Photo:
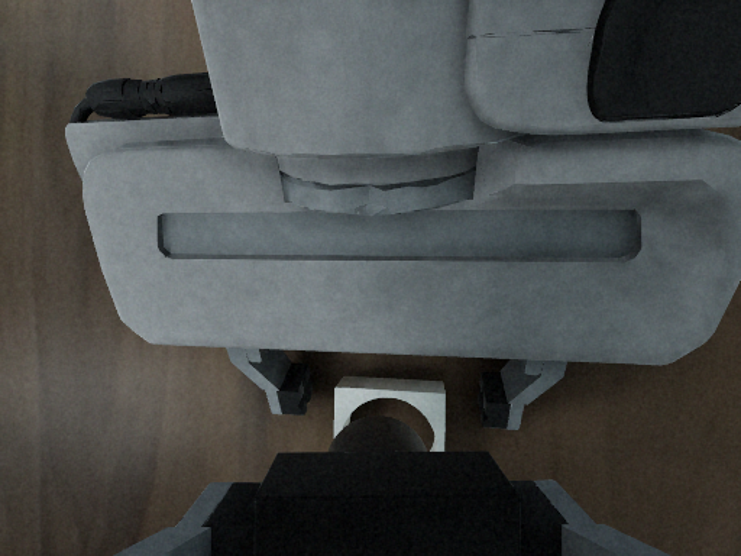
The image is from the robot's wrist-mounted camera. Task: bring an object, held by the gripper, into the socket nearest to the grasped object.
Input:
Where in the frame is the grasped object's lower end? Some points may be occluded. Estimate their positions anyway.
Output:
[377, 467]

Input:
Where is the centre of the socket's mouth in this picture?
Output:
[387, 446]

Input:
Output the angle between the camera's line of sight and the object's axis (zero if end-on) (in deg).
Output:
27

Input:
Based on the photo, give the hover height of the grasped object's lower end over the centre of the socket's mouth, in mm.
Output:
30.5

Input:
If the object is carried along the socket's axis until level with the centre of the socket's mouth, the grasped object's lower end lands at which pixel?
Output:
[385, 431]

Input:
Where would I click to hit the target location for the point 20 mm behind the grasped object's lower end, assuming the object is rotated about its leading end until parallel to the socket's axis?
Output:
[369, 500]

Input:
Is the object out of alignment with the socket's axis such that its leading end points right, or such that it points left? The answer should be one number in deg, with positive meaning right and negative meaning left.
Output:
-8

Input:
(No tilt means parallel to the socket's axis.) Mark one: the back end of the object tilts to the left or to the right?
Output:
right

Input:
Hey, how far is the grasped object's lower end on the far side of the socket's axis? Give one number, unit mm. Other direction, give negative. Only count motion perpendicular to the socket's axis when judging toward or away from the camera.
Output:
-5.7

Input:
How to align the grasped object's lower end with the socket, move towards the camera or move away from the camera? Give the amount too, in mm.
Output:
5.7 mm away
